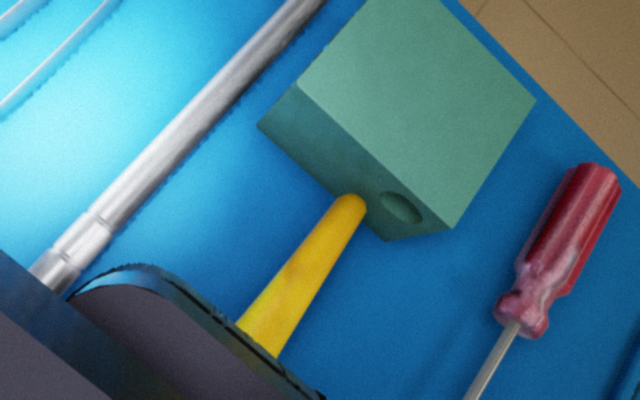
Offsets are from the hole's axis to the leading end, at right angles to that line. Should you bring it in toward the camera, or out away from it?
In toward the camera
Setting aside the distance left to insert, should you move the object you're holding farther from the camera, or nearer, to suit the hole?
Nearer
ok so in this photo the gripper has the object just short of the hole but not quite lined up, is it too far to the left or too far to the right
too far to the left
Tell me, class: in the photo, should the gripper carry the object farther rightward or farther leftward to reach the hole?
It should carry it farther rightward.
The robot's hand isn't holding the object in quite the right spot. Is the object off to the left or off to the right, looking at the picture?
It's off to the left.
